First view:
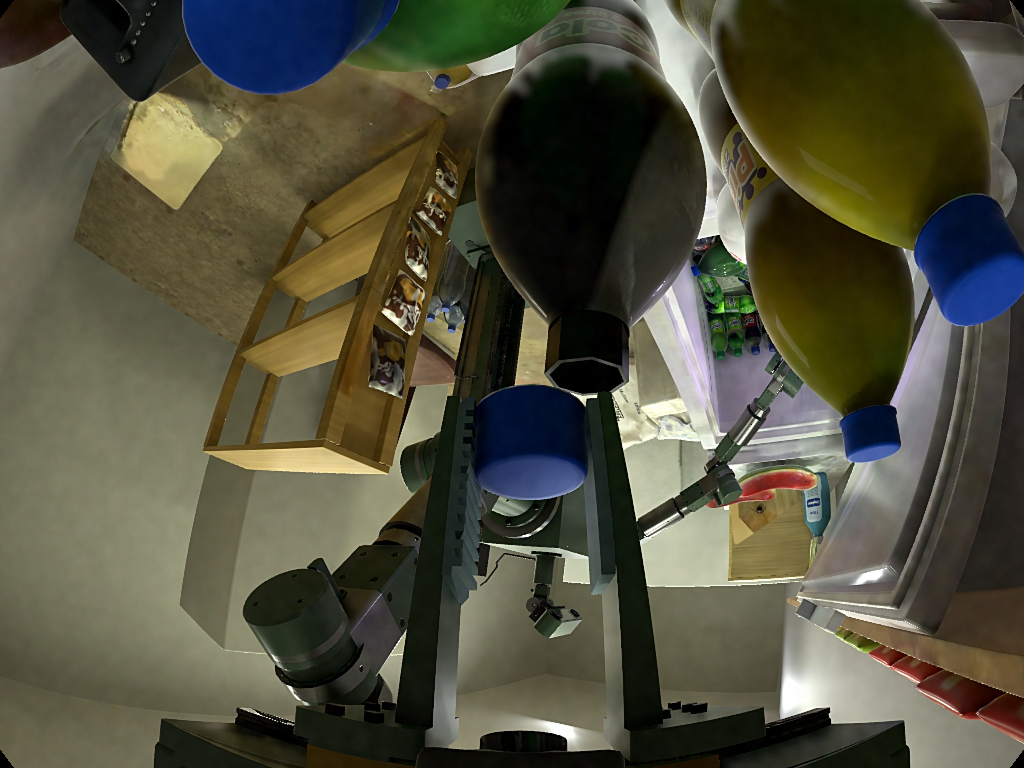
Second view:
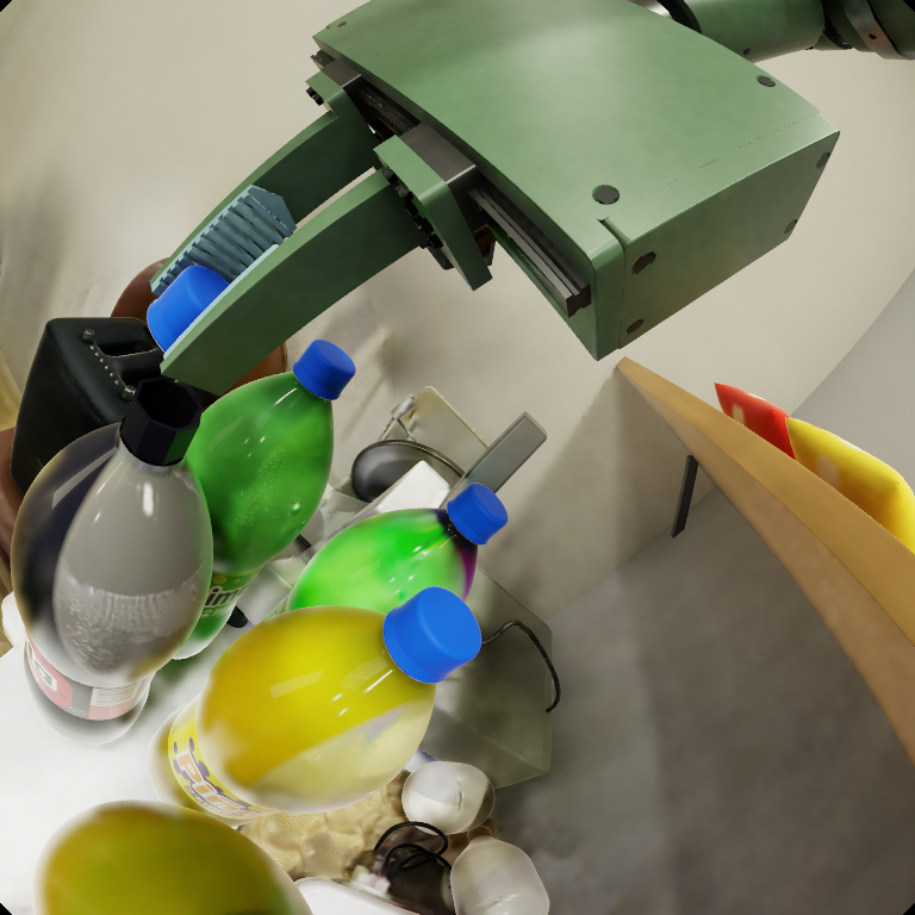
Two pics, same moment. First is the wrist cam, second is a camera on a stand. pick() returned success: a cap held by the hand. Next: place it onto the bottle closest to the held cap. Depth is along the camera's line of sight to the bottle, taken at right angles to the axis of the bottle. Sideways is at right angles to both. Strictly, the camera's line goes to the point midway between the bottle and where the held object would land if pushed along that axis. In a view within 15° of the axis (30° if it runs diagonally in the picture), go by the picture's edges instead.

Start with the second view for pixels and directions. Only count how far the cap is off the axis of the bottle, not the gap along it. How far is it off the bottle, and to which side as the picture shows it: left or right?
5.0 mm to the left
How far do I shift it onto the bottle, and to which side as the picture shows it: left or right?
5.0 mm to the right
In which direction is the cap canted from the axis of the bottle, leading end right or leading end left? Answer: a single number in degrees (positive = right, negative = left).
-14
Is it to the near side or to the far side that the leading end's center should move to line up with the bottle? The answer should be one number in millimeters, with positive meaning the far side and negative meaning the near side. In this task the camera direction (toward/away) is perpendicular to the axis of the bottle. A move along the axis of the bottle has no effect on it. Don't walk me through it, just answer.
-14.6
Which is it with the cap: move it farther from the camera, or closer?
Move it closer to the camera, 14.6 mm.
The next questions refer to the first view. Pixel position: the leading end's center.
[530, 419]
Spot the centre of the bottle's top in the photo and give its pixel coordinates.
[586, 378]
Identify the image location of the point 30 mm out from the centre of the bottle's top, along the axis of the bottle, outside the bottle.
[581, 477]
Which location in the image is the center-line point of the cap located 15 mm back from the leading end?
[530, 468]
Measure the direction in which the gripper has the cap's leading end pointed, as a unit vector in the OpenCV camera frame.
[0.01, -0.79, 0.62]
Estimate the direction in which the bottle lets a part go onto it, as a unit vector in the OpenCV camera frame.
[0.12, -0.89, 0.43]
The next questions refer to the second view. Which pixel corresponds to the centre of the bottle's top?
[168, 402]
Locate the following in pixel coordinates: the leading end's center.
[184, 335]
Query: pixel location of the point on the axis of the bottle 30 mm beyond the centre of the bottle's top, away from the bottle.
[207, 325]
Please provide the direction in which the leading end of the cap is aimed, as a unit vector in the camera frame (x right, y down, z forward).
[-0.82, 0.54, 0.20]
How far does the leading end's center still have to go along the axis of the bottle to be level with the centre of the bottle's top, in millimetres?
15.5 mm
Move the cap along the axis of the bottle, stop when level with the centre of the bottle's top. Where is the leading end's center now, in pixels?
[167, 372]
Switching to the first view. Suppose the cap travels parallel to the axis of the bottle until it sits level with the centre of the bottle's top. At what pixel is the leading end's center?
[535, 370]
